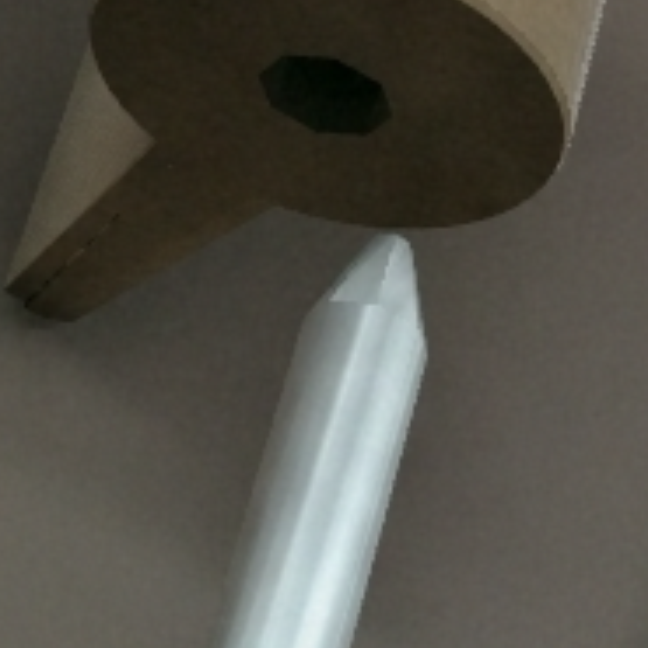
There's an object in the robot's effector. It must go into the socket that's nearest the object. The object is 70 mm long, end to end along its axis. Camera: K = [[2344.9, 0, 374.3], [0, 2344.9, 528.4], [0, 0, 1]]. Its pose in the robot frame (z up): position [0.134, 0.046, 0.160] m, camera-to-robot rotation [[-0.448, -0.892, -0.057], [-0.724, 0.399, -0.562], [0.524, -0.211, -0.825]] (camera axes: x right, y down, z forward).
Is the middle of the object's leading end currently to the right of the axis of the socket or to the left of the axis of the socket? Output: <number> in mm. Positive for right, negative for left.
6

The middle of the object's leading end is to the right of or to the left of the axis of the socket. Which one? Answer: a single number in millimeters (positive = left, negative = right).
-6

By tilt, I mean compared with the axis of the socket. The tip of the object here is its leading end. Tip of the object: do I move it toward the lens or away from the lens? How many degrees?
Toward the lens, 5°

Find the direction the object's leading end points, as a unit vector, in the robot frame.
[0.64, -0.77, -0.08]

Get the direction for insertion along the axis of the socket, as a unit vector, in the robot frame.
[0.67, -0.74, 0.00]

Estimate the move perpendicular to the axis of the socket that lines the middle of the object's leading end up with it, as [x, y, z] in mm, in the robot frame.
[4.3, 3.9, -2.4]

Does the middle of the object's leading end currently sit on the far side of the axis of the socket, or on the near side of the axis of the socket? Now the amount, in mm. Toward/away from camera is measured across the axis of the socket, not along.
0 mm
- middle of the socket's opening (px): [325, 96]
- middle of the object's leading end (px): [392, 242]
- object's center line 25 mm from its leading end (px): [290, 605]
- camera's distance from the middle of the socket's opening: 14.6 cm
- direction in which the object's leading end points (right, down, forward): [0.23, -0.86, 0.46]
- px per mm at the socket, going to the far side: 8.8
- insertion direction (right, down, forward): [0.24, -0.90, 0.38]
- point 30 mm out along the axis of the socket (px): [195, 535]
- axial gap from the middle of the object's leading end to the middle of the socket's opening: 8 mm
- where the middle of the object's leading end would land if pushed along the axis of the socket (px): [424, 126]
